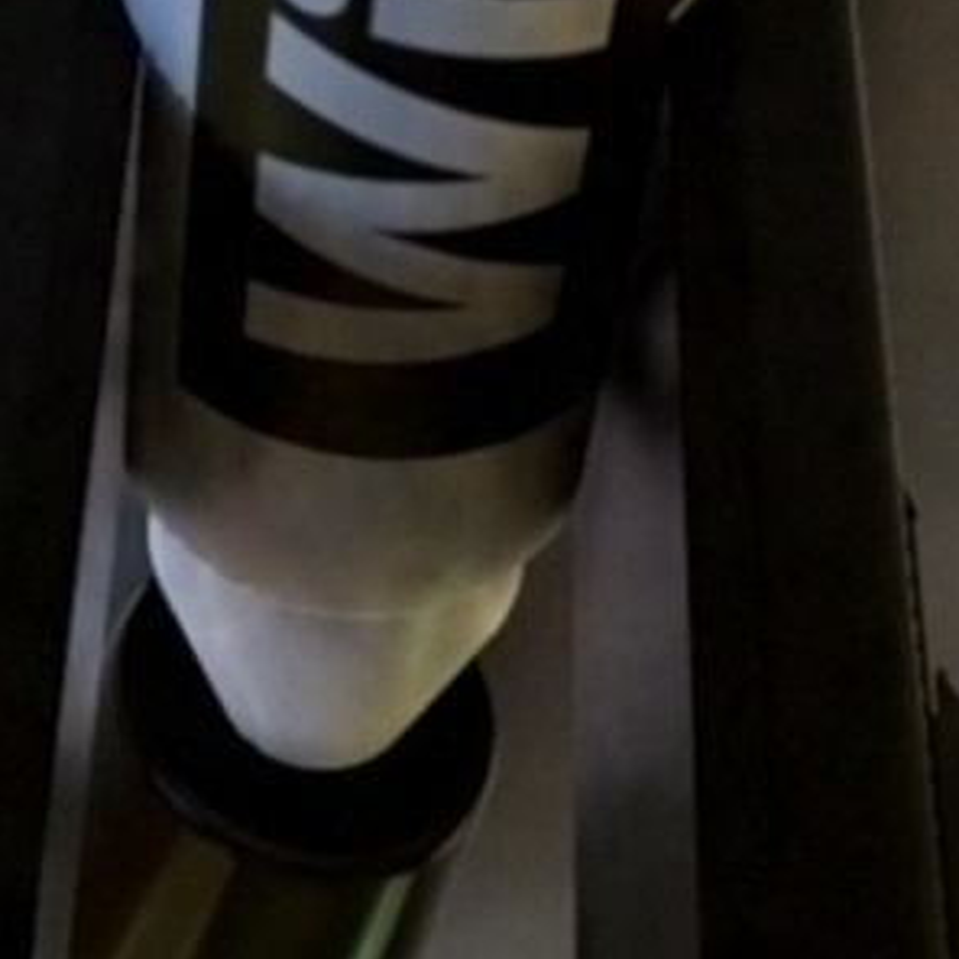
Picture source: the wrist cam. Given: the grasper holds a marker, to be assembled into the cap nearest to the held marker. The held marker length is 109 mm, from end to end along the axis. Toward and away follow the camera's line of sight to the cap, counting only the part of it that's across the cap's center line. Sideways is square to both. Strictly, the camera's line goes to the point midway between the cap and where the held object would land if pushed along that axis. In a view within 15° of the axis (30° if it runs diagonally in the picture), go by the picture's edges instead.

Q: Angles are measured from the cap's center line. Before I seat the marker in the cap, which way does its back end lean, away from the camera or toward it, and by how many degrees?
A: Toward the camera, by 7 degrees.

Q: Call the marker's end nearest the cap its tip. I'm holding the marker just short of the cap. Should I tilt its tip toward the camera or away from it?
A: Toward the camera.

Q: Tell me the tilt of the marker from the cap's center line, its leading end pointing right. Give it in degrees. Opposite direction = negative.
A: +10

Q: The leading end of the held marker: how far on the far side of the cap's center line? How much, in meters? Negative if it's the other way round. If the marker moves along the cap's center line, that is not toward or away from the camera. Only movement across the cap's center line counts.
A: -0.0007

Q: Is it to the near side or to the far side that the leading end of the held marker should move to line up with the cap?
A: far side

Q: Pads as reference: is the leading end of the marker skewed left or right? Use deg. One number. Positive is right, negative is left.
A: 0
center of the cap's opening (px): [309, 691]
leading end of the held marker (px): [317, 680]
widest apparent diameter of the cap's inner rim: 360 px
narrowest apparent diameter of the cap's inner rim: 285 px
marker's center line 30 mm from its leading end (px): [382, 172]
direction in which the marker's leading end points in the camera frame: [-0.06, 0.77, 0.63]
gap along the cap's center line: 0.0018 m
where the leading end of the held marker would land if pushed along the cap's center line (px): [305, 705]
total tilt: 12°
